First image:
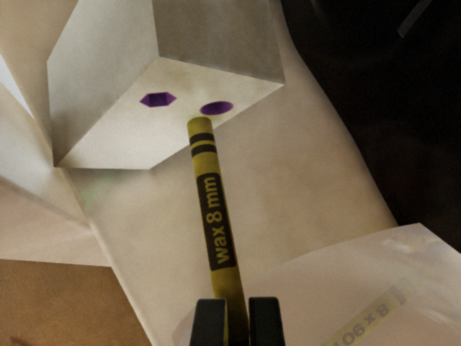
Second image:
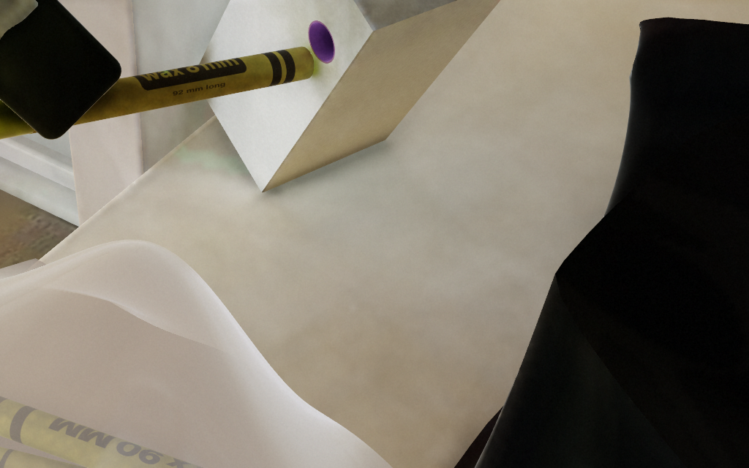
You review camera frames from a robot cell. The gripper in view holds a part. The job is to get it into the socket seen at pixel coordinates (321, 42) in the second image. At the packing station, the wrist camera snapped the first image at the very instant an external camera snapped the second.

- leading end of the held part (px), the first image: [198, 122]
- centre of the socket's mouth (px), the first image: [216, 108]
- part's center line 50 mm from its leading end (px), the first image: [225, 278]
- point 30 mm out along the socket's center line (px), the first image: [232, 204]
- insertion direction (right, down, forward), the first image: [-0.16, -0.96, 0.22]
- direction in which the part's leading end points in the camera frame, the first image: [-0.18, -0.91, 0.38]
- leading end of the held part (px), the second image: [305, 62]
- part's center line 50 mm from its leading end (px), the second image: [126, 96]
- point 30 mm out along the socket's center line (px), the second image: [216, 80]
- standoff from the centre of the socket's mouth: 0.9 mm
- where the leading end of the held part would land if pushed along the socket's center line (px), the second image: [307, 61]
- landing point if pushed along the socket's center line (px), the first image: [198, 120]

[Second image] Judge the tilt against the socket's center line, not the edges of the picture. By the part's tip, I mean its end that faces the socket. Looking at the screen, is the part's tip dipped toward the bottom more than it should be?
Yes

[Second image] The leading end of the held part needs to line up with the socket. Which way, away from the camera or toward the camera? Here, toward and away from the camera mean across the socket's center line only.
toward

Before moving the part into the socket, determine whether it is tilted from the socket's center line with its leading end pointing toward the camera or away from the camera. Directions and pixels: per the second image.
away

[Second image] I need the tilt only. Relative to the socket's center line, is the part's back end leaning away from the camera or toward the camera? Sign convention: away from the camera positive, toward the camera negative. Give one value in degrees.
-6

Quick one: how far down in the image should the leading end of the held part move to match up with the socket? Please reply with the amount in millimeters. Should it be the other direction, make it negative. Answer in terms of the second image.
-3.3

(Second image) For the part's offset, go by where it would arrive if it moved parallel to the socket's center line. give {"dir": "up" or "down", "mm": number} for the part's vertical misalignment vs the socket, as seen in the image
{"dir": "down", "mm": 3.3}

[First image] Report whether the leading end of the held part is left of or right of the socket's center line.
left
